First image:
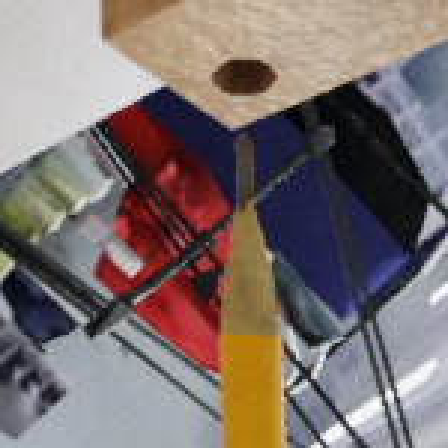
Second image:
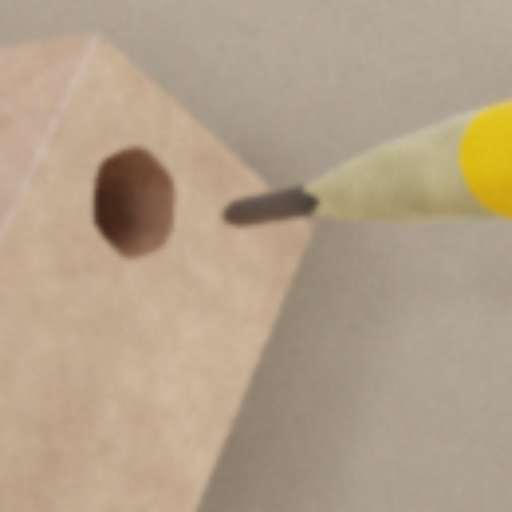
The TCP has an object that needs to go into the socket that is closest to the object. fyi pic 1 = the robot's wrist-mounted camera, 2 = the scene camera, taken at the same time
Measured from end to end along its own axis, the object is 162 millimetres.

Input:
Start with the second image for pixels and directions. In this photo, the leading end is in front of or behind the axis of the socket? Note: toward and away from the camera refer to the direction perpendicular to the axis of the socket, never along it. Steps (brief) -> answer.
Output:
The second image: leading end at [226, 216], socket at [134, 202]
The first image: leading end at [243, 133], socket at [244, 77]
Let g be the gap along the axis, d the offset away from the second image's camera, and s the offset downward in the second image
s ≈ 1.5 mm
In the second image it looks 6.3 mm out along the axis: 0.66 g + 0.75 d = 6.3
In the first image it looks 6.3 mm out along the axis: 0.85 g - 0.16 d - 0.51 s = 6.3
Solving: g = 8.5 mm, d = 0.9 mm
=> behind
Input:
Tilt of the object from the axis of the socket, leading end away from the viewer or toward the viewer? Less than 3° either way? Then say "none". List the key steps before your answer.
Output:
If it were straight, the object would be seen about 44° from end-on
It's seen about 43° from end-on
Its tail end leans 44 - 43 = 1° toward the viewer, so its leading end points away from the viewer
=> none
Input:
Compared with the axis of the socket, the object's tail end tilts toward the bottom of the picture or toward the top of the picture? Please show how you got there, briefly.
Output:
Leading end at [226, 216]
20 mm back along its center line: [434, 175]
If it were straight, that would be at [442, 199]
The difference has a component of 25.1 px toward the top of the picture
At about 15.73 px/mm, that's 25.1 / 15.73 = 1.6 mm
Its tail end leans asin(1.6 / 20) = 5° that way, so its leading end points toward the bottom of the picture
=> up
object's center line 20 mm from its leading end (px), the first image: [248, 292]
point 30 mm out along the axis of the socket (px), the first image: [252, 304]
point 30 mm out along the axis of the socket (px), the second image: [449, 175]
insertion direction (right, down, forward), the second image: [-0.65, 0.12, 0.75]
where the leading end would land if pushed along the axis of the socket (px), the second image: [145, 222]
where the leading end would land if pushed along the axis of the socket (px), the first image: [241, 69]
